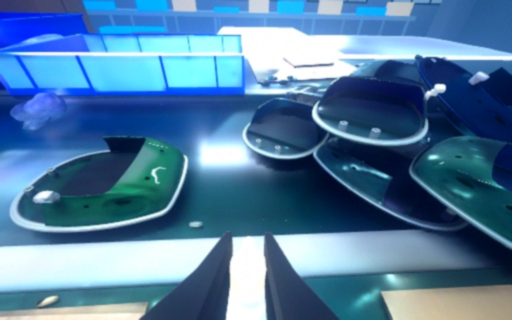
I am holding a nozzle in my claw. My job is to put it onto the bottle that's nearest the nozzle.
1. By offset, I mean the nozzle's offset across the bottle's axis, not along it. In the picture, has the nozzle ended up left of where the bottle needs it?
Yes
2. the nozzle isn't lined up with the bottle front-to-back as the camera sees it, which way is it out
back, away from the camera
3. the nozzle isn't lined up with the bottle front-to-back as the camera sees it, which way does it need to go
forward, toward the camera
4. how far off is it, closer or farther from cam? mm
farther, 2.1 mm
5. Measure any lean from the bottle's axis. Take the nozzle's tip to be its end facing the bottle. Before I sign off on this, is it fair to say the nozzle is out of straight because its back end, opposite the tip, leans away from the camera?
Yes
